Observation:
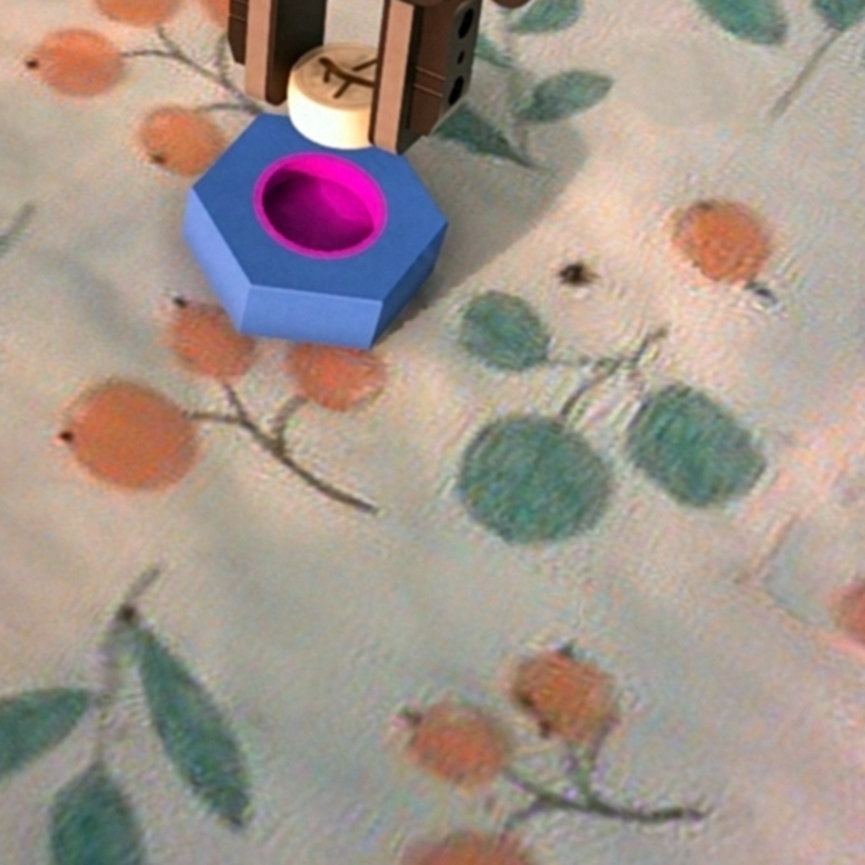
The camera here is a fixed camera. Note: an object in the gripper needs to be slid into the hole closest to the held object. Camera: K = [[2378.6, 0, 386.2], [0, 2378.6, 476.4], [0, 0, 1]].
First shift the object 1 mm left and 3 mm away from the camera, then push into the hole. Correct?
Not yet. That move goes the wrong way. Swing the object's top 9° right and 9° toward the camera, pivoting on its bottom. Shift the object 1 mm left and 3 mm toward the camera. Then slide it straight in.
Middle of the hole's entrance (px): (320, 204)
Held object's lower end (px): (346, 114)
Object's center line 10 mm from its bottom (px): (348, 76)
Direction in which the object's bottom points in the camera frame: [-0.05, 0.68, 0.73]
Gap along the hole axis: 27 mm
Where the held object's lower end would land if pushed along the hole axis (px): (326, 193)
